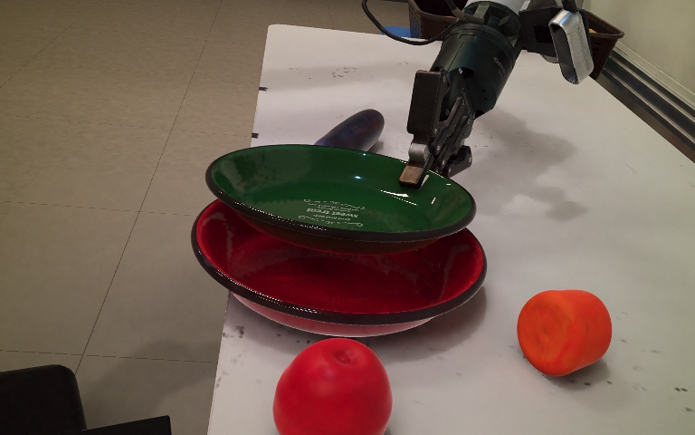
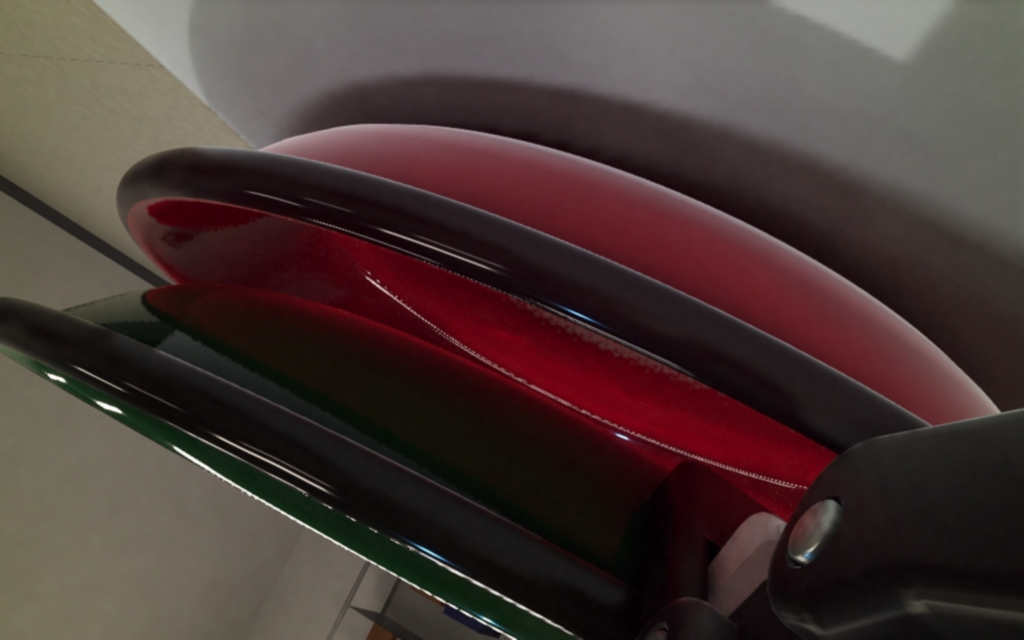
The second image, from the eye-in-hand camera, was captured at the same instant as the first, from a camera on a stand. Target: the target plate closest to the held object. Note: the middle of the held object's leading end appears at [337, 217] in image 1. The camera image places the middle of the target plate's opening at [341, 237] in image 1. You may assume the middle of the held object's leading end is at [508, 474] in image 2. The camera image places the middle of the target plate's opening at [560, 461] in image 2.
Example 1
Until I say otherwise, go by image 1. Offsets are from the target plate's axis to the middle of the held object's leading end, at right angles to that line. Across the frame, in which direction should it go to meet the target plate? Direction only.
right

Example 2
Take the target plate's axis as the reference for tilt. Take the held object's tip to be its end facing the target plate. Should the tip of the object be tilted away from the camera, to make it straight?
Yes

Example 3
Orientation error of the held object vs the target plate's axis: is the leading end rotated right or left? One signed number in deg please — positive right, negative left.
-1

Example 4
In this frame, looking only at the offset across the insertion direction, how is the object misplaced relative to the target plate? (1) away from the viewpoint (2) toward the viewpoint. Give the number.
1

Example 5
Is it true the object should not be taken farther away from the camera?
Yes
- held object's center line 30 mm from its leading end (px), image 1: [342, 184]
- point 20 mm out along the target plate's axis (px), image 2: [528, 531]
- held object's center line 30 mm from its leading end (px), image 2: [451, 588]
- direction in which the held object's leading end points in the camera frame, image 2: [0.45, -0.83, 0.34]
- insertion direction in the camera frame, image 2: [0.43, -0.86, 0.26]
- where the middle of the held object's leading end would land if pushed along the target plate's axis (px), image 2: [526, 437]
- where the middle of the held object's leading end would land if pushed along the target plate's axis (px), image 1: [336, 228]

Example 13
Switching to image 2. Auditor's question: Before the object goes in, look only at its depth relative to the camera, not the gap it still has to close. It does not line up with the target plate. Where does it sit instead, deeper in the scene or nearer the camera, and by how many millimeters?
Nearer the camera, 12.3 mm

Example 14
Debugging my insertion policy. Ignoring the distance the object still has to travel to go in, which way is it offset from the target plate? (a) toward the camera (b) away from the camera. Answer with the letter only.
a
